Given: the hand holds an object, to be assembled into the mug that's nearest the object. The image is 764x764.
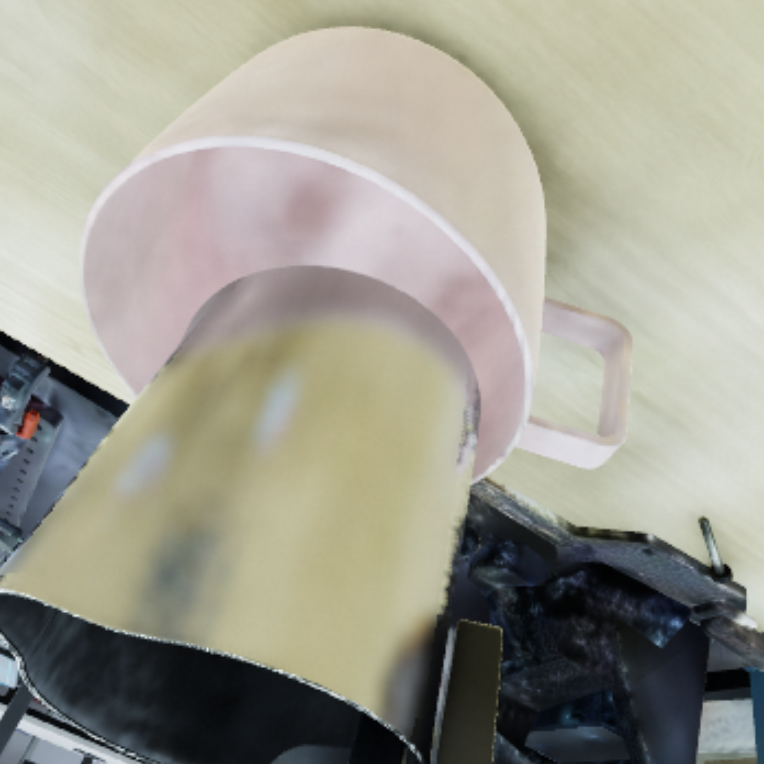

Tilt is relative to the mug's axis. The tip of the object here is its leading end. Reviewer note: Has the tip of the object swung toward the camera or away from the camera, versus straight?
The tip has swung 8° away from the camera.
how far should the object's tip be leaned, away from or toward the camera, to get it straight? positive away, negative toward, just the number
-8°
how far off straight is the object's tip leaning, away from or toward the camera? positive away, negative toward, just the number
+8°
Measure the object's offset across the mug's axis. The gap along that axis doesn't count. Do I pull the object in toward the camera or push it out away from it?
Push it out away from the camera, 8.6 mm.
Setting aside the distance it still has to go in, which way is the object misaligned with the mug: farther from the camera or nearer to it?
Nearer
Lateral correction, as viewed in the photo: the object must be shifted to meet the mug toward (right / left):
Left
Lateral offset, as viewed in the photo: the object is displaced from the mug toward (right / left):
Right
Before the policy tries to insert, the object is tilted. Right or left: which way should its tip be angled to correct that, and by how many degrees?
Right, 3 degrees
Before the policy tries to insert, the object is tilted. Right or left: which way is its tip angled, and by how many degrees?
Left, 3 degrees
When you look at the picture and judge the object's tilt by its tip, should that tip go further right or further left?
The tip should go further right.
